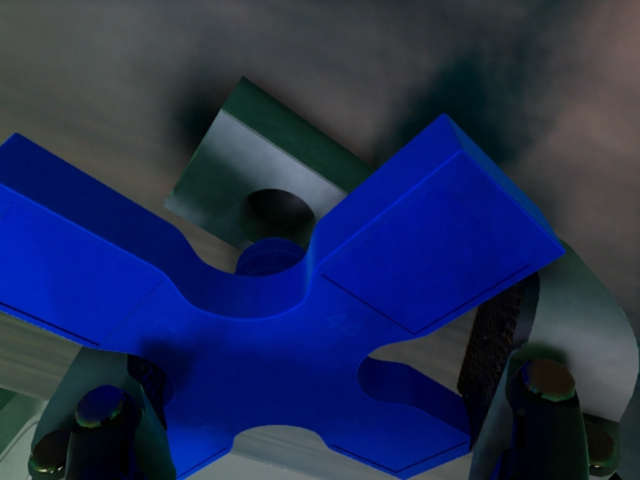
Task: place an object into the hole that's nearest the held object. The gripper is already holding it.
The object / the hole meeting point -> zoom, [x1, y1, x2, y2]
[150, 140, 450, 440]
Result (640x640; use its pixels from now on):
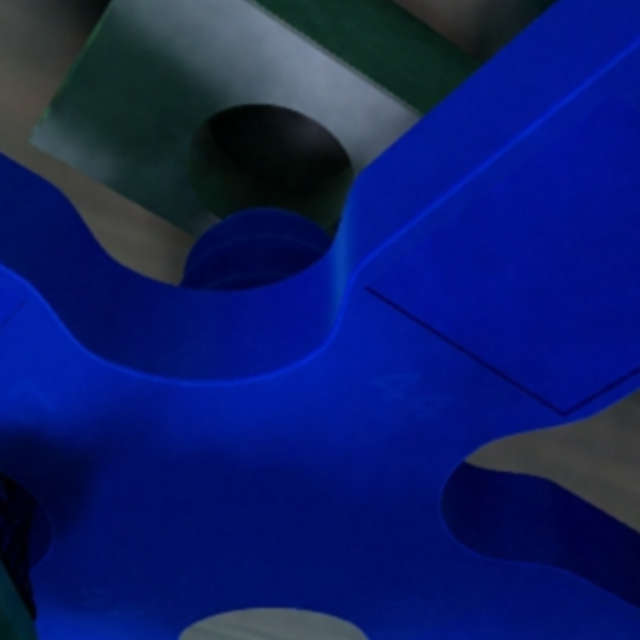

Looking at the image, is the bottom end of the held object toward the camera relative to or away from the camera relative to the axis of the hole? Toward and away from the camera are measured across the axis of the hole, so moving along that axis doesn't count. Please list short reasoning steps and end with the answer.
Leading end at [270, 251], hole at [269, 175]
Gap along the axis ≈ 4.4 mm
Pushed straight in, it lands at [276, 229]
Its miss has a component of 50.1 px away from the camera
Scale that way ≈ 5.5 px/mm
Offset = 50.1 / 5.5 = 9.1 mm
So: Away

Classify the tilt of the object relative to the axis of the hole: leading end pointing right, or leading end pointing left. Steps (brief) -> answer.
Leading end at [270, 251]
30 mm back along its center line: [253, 431]
If it were straight, that would be at [220, 429]
The difference has a component of 31.9 px right
At about 8.88 px/mm, that's 31.9 / 8.88 = 3.6 mm
Its rear end leans asin(3.6 / 30) = 7° that way, so its leading end points left
So: Left
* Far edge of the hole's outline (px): [252, 235]
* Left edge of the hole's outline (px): [186, 151]
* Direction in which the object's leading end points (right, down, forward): [-0.01, -0.65, 0.76]
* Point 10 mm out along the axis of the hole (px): [254, 224]
